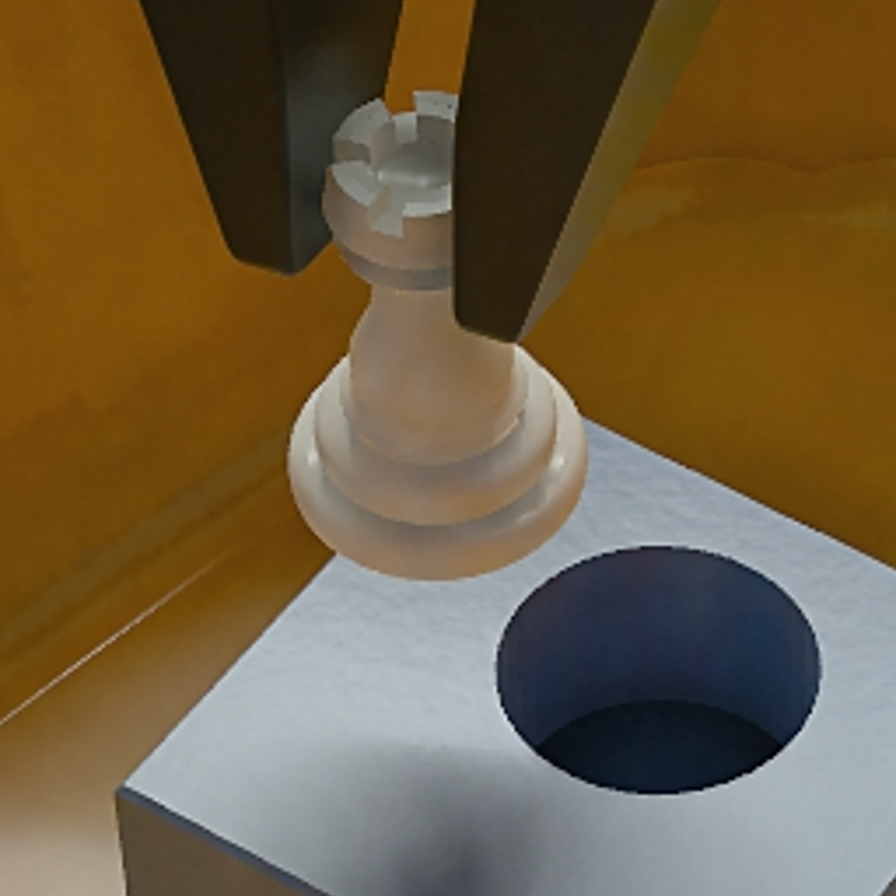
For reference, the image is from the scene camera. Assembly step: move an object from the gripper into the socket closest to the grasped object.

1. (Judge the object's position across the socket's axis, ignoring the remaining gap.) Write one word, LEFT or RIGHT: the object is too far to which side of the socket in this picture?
LEFT
